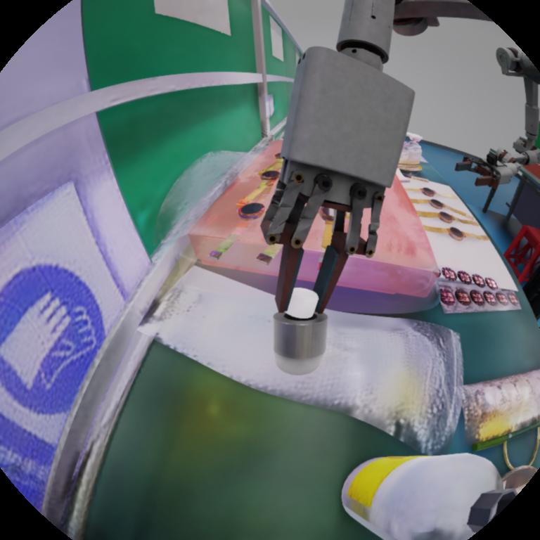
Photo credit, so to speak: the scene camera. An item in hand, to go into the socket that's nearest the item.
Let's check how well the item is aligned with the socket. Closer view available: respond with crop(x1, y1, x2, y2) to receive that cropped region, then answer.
crop(250, 250, 350, 350)
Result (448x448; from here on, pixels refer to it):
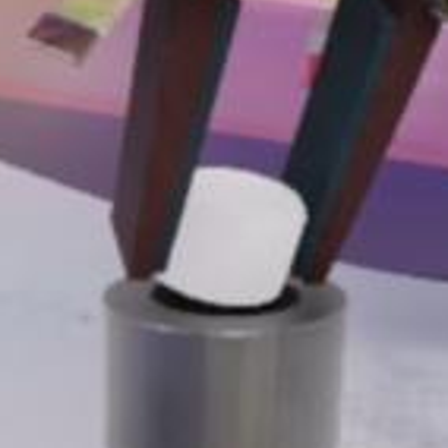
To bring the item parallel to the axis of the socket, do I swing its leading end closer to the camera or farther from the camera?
Closer
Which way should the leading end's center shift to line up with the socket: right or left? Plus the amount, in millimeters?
Right, 2 mm
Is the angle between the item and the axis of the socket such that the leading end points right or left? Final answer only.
Left
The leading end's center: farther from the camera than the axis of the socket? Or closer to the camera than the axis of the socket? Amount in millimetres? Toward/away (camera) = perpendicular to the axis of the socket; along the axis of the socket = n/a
Unclear from this view: somewhere between 0 mm and 10 mm farther. I'd look again from closer, or from another side.
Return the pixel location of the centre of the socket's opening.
(225, 294)
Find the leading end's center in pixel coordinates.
(216, 273)
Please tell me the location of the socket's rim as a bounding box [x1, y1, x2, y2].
[150, 274, 300, 316]
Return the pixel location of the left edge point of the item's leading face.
(148, 260)
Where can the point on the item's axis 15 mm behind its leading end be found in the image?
(231, 206)
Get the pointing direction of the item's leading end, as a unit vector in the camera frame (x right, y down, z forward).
[-0.16, 0.95, 0.27]
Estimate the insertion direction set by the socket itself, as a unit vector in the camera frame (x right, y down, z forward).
[0.01, 1.00, 0.09]
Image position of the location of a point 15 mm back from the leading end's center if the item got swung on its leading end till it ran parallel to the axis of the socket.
(217, 201)
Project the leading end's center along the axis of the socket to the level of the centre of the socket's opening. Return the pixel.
(215, 290)
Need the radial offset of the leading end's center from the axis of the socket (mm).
3 mm
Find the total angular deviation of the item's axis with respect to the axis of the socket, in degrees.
15°
